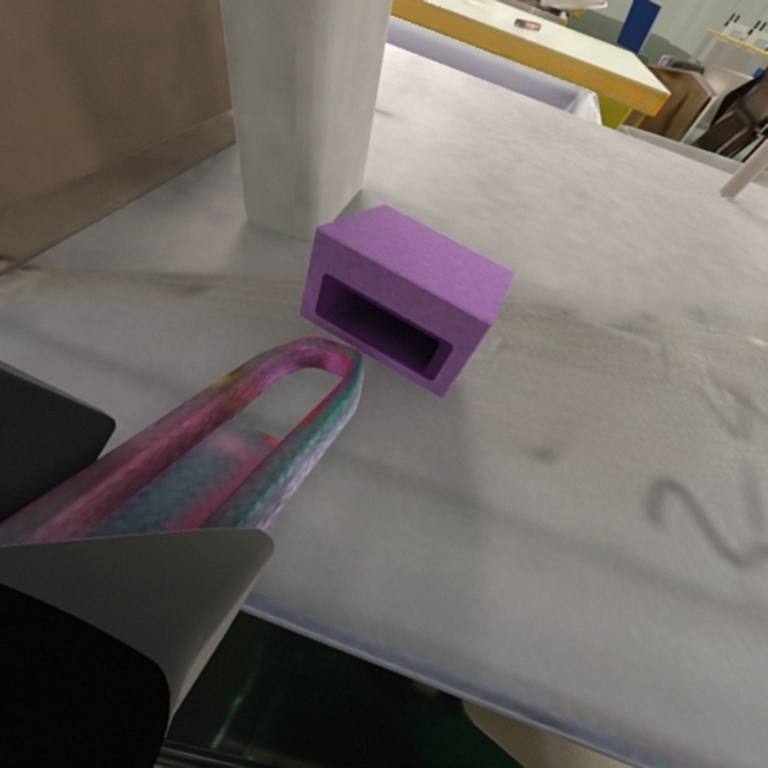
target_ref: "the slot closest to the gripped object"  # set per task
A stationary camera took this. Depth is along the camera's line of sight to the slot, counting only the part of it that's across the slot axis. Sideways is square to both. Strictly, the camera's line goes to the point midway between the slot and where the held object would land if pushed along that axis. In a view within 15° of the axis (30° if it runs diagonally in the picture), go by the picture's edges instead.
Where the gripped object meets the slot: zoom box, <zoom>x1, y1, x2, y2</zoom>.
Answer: <zoom>160, 160, 560, 560</zoom>
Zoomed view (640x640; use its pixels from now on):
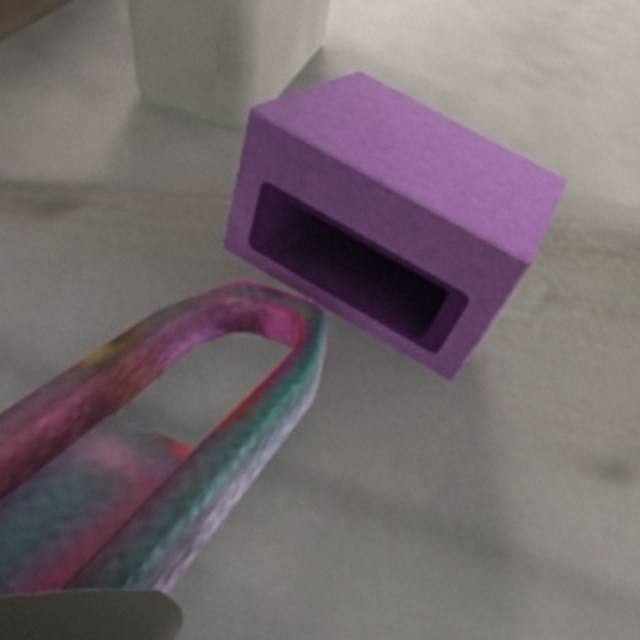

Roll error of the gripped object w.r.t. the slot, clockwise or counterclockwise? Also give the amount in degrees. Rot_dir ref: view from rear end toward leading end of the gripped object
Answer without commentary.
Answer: Counterclockwise, 15 deg

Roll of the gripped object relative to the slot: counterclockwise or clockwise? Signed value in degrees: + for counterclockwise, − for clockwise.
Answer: +15

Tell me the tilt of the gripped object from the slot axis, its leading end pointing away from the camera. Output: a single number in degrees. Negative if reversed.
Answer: 0

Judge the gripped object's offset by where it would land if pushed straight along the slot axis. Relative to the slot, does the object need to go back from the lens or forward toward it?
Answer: Forward toward the lens, 14.1 mm.
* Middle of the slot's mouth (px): (351, 269)
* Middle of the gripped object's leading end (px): (285, 308)
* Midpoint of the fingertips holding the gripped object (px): (5, 563)
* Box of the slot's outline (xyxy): [264, 194, 450, 341]
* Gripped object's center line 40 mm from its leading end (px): (97, 479)
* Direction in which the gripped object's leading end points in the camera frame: [0.41, -0.53, 0.75]
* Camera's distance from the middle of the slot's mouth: 8.2 cm
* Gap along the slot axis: 1.1 mm
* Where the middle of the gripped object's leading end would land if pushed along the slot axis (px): (288, 305)
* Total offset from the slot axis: 14.3 mm
